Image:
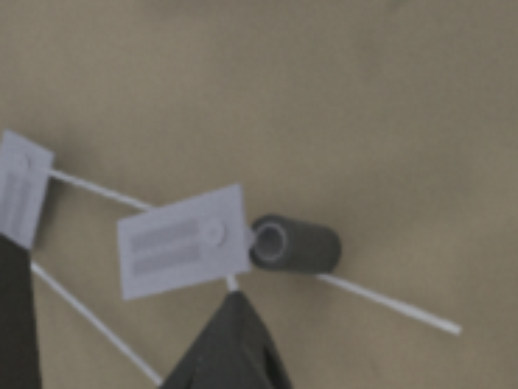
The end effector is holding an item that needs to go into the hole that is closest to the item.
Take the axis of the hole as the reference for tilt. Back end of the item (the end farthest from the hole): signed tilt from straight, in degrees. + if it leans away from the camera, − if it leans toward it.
6.1°

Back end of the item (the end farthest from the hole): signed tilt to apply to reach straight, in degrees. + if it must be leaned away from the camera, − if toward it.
-6.1°

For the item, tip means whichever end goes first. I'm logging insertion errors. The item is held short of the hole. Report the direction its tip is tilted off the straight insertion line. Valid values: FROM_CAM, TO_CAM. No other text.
TO_CAM
